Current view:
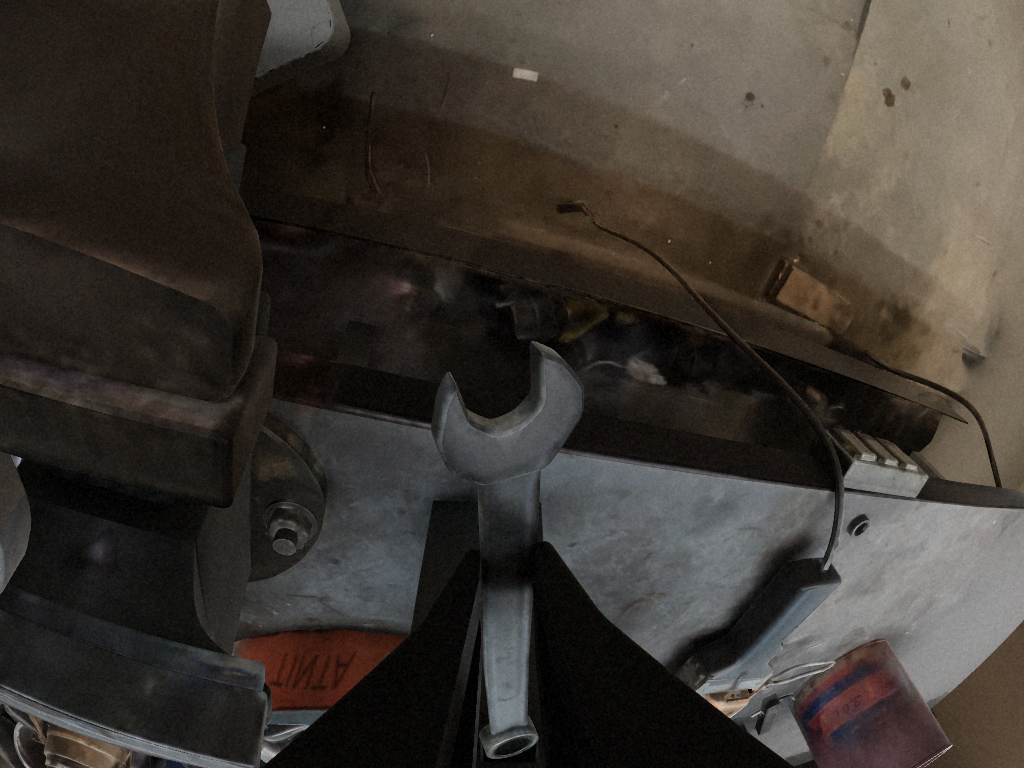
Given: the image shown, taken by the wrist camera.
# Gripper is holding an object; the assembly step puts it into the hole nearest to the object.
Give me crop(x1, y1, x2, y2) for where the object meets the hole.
crop(440, 628, 580, 768)
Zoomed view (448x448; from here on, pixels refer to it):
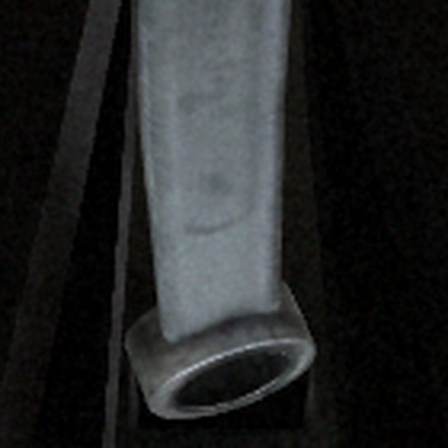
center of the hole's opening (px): [221, 387]
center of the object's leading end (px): [219, 378]
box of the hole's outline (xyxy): [127, 344, 315, 428]
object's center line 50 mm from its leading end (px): [222, 188]
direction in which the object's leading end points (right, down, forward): [-0.01, 0.87, 0.50]
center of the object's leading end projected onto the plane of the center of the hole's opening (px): [219, 388]
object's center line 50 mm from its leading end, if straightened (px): [220, 191]

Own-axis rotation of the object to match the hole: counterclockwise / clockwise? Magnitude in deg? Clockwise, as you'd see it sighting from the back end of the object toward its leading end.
clockwise, 20.7 degrees

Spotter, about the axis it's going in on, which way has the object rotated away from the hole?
Counterclockwise

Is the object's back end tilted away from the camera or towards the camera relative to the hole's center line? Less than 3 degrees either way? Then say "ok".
ok
